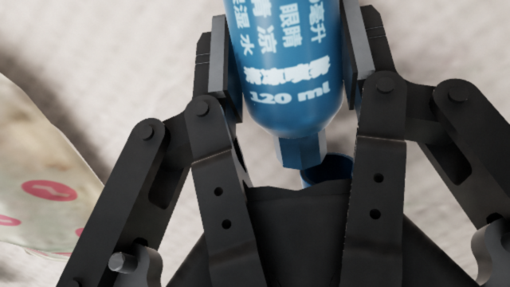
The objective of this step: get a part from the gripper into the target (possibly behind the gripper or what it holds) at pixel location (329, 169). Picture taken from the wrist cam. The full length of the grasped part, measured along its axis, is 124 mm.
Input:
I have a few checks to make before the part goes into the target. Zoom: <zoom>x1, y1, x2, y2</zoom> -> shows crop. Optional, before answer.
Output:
<zoom>130, 0, 390, 260</zoom>
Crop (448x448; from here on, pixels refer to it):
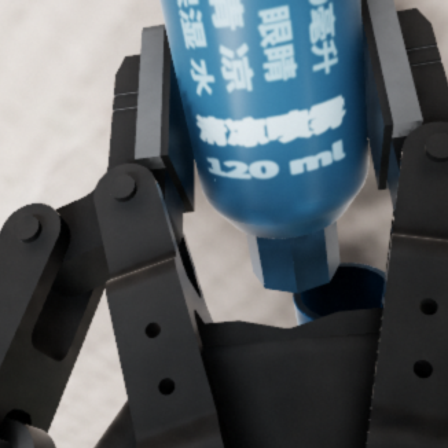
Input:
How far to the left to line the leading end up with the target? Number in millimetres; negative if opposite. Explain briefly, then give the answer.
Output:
Leading end at (296, 267), target at (345, 291)
Gap along the axis ≈ 11.0 mm
Pushed straight in, it lands at (299, 301)
Its miss has a component of 45.9 px to the left
Scale that way ≈ 3.78 px/mm
Offset = 45.9 / 3.78 = 12.1 mm
So: -12.1
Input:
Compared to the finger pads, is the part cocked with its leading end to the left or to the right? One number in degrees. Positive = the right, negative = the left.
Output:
0
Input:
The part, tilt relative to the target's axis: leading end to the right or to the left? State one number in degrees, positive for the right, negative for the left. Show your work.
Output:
Leading end at (296, 267)
50 mm back along its center line: (269, 77)
If it were straight, that would be at (275, 76)
The difference has a component of 5.8 px to the left
At about 4.7 px/mm, that's 5.8 / 4.7 = 1.2 mm
Its back end leans asin(1.2 / 50) = 1° that way, so its leading end points to the right
So: 1
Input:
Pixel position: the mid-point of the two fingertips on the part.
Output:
(268, 55)
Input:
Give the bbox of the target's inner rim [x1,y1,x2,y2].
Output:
[300, 266, 390, 319]
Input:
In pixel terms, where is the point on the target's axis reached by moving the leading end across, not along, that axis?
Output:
(343, 257)
